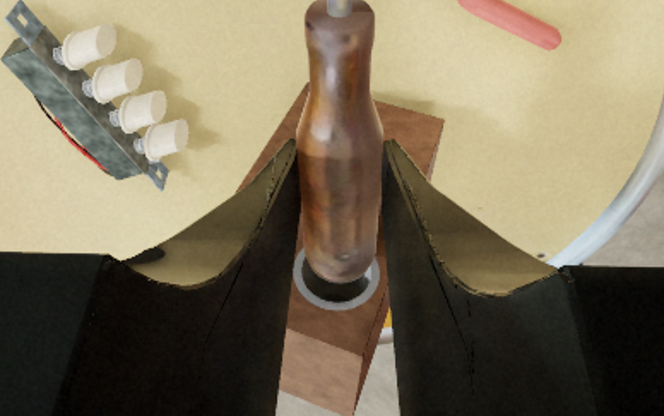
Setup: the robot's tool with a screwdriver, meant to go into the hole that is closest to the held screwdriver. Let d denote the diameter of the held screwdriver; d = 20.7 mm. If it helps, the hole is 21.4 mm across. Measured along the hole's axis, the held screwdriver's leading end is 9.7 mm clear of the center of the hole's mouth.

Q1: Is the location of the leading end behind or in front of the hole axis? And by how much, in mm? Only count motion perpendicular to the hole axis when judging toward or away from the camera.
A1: 2.1 mm in front

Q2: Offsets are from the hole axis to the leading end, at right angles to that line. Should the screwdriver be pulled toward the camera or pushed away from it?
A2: pushed

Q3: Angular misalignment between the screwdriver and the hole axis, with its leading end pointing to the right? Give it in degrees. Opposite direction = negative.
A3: 3.1

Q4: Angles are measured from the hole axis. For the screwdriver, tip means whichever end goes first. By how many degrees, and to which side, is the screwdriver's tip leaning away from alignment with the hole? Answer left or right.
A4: 3.1 degrees, right

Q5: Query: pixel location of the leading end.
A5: (340, 258)

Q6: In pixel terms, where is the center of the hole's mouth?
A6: (336, 270)

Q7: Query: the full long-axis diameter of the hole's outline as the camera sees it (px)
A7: 70

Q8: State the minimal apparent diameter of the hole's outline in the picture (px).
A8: 60

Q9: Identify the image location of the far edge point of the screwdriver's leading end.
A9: (342, 233)

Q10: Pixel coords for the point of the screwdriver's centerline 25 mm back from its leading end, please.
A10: (340, 204)

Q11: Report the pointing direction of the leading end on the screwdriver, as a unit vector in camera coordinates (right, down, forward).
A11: [0.01, 0.75, 0.67]

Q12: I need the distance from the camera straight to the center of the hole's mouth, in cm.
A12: 18.9 cm

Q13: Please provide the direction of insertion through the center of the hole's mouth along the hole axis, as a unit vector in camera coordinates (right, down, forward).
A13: [-0.05, 0.74, 0.67]

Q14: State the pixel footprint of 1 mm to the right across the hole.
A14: 3.3

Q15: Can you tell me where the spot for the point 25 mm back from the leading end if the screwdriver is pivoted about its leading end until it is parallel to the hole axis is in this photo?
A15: (345, 204)

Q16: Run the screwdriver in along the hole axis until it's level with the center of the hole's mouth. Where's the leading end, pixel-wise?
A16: (338, 277)
